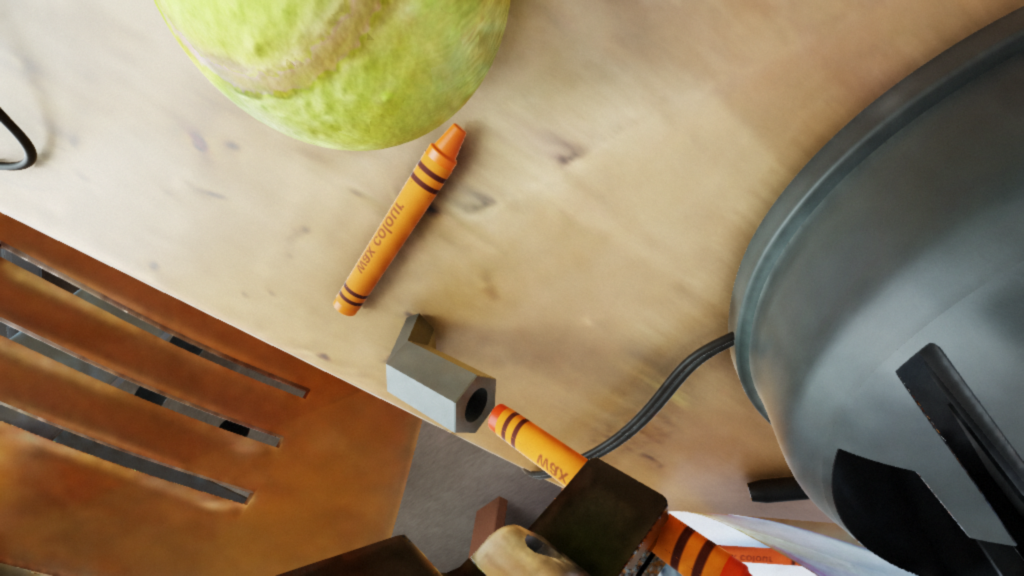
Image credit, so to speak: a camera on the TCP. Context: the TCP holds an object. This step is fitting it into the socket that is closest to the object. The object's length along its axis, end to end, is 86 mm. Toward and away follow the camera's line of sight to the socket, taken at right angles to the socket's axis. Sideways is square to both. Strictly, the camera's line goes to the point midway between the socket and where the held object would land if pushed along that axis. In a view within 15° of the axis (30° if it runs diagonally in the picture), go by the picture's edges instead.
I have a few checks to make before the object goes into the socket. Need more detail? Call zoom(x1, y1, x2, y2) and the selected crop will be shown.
zoom(420, 350, 580, 510)
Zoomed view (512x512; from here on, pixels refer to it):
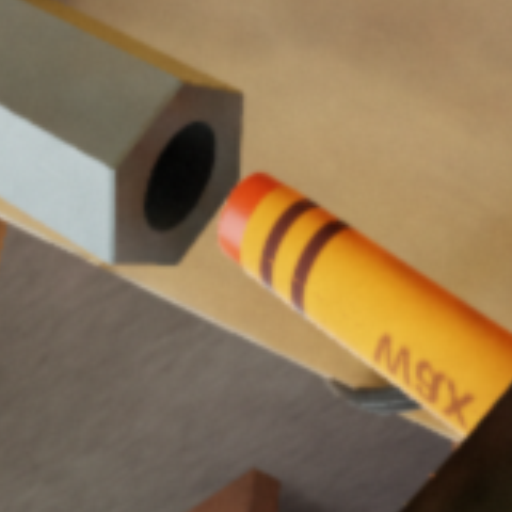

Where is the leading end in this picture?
(242, 210)

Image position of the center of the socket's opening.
(180, 176)

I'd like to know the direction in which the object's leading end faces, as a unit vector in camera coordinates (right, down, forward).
[-0.63, -0.22, 0.74]

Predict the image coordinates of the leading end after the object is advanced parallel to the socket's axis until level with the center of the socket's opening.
(177, 174)

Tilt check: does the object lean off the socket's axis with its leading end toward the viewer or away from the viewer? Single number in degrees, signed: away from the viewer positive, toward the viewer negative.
12.1
